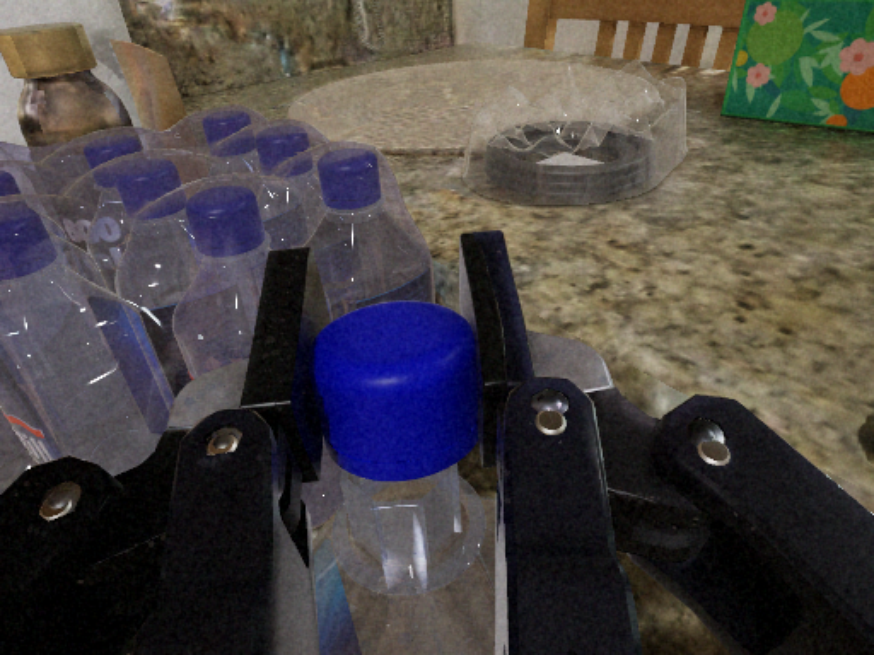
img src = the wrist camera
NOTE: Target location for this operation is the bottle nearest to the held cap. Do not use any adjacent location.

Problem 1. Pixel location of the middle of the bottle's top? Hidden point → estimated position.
(399, 459)
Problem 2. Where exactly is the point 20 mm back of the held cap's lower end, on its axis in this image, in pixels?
(390, 333)
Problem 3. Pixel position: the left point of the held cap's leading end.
(325, 440)
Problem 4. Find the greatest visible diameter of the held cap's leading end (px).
158 px
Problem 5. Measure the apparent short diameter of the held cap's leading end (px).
97 px
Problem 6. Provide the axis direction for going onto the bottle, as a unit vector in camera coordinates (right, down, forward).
[0.06, 0.82, 0.57]
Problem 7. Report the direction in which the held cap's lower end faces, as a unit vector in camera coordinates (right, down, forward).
[0.09, 0.88, 0.46]
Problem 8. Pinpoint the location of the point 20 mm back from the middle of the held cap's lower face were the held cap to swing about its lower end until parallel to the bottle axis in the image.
(393, 340)
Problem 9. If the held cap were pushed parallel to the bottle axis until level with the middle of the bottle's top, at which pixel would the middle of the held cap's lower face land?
(408, 457)
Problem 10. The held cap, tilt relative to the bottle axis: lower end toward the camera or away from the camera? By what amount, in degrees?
toward, 7.1°
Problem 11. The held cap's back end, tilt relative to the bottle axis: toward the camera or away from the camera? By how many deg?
away, 7.1°
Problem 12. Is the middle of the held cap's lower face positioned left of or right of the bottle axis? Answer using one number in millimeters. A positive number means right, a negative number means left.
2
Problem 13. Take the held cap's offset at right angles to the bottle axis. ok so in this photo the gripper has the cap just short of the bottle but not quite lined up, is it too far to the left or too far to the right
too far to the right
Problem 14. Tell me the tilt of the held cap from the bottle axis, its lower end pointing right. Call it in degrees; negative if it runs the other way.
1.2
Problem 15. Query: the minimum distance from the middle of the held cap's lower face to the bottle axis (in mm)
2 mm
